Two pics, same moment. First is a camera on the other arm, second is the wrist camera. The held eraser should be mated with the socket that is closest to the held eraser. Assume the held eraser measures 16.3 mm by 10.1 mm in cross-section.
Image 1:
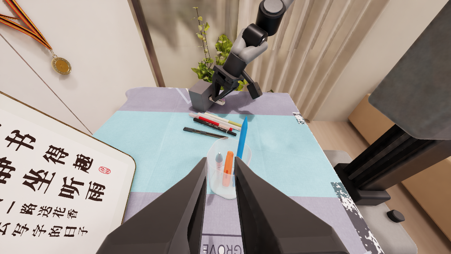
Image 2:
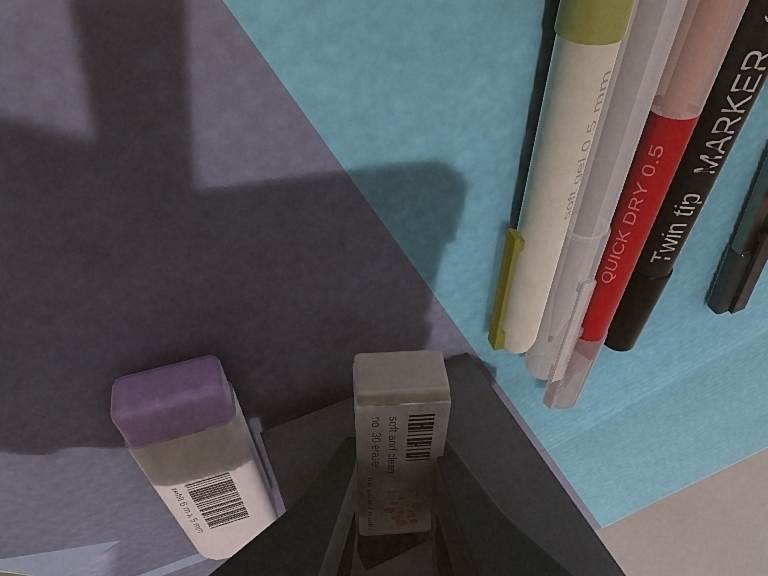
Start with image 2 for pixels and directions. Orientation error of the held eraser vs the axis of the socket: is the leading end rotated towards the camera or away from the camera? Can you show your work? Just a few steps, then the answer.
If it were straight, the held eraser would be seen about 21° from end-on
It's seen about 26° from end-on
Its tail end leans 26 - 21 = 5° away from the camera, so its leading end points towards the camera
Final answer: towards
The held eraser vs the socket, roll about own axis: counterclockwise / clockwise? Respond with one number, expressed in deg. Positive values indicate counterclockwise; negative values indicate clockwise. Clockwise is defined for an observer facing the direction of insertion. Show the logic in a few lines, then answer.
Across its leading end, its midline runs from [359, 517] to [427, 512]
Matched to the socket, that would run from [362, 528] to [423, 501]
So it's rolled about 20° clockwise
Final answer: -20
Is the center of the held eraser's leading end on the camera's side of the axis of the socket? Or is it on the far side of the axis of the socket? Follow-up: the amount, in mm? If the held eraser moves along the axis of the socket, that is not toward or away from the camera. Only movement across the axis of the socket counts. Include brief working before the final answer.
Image 2: leading end at [393, 514], socket at [392, 524]
Image 1: leading end at [210, 97], socket at [210, 96]
Let g be the gap along the axis, d the offset away from image 2's camera, and s the offset to the right in image 2
s ≈ 0.2 mm
In image 2 it looks 2.0 mm out along the axis: 0.35 g + 0.94 d = 2.0
In image 1 it looks 1.4 mm out along the axis: 0.88 g + 0.13 d - 0.46 s = 1.4
Solving: g = 1.5 mm, d = 1.6 mm
Final answer: 1.6 mm to the far side
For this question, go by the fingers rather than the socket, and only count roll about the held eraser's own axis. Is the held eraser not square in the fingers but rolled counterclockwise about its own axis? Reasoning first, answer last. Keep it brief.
Across its leading end, its midline runs from [359, 517] to [427, 512]
Square in the fingers, that would run from [359, 513] to [427, 516]
So it's rolled about 6° counterclockwise
Final answer: yes
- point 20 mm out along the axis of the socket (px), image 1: [215, 98]
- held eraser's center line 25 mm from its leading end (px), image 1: [216, 100]
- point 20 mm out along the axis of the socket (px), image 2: [393, 487]
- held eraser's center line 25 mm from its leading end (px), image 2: [396, 454]
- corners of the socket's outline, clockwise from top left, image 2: [342, 515], [416, 481], [443, 533], [365, 571]
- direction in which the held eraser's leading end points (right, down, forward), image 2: [-0.01, 0.76, 0.65]
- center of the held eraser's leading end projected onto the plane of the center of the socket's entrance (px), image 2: [393, 517]
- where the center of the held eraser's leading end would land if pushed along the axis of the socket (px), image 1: [210, 97]
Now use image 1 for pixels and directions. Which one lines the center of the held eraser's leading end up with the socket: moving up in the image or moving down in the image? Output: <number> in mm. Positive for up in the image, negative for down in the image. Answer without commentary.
1.5
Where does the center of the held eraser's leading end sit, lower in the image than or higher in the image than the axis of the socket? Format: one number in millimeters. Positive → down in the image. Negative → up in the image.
1.5
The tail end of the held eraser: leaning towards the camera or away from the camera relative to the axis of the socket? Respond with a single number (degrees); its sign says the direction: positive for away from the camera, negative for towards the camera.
1
